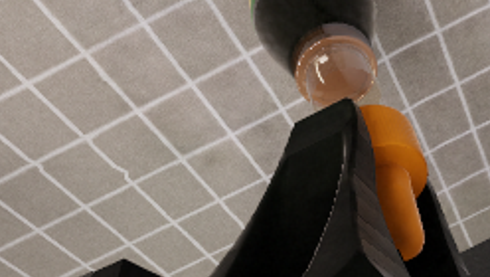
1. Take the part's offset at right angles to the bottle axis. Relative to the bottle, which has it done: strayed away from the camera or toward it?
toward
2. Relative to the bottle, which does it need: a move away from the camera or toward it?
away
